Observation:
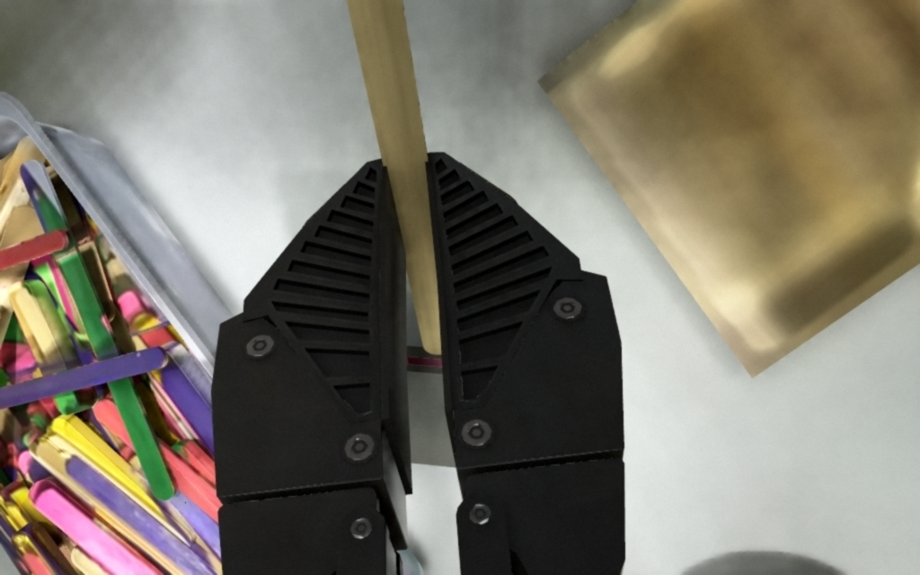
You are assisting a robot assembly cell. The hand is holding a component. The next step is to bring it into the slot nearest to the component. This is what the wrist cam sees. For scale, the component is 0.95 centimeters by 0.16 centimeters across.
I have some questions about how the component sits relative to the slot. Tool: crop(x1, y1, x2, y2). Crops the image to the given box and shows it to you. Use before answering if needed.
crop(370, 260, 510, 400)
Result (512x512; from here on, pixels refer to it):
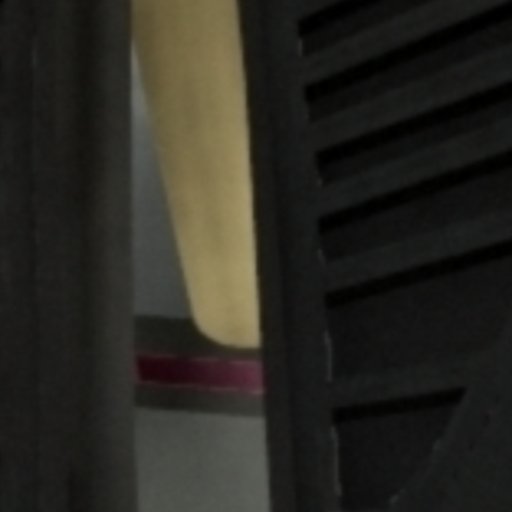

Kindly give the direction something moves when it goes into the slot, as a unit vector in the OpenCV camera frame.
[0.07, 0.72, 0.69]

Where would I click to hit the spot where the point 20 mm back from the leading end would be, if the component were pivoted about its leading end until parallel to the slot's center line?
(238,156)

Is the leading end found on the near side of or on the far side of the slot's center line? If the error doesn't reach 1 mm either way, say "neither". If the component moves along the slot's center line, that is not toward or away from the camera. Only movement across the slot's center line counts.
Far side

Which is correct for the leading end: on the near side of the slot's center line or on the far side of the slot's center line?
Far side

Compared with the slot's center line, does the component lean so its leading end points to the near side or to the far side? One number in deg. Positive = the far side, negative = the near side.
+4

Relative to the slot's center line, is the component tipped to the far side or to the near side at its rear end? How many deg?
4 deg to the near side

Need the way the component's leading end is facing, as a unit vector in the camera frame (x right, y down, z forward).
[0.09, 0.66, 0.75]

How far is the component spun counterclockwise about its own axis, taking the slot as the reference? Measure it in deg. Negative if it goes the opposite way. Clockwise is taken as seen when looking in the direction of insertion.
+12

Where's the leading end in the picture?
(262,337)

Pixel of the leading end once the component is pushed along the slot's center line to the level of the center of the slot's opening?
(263,346)

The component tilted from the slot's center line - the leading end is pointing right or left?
Right

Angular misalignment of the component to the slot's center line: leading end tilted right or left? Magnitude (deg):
2 deg right

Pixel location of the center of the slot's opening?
(197,372)

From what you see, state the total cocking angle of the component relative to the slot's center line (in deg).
5
